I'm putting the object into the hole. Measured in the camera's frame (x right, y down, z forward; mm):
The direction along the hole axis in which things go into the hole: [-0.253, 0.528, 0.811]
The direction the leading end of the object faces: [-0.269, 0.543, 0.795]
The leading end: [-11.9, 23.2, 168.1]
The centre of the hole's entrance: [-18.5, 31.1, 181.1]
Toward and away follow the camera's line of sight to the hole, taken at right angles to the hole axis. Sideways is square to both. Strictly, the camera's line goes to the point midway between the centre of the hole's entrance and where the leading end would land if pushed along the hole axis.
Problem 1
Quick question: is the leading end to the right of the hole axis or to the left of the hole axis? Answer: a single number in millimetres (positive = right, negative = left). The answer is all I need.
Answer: 2.5
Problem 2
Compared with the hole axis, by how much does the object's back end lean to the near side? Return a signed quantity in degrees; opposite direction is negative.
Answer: -1
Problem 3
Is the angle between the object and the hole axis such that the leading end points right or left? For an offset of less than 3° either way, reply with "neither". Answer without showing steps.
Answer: neither
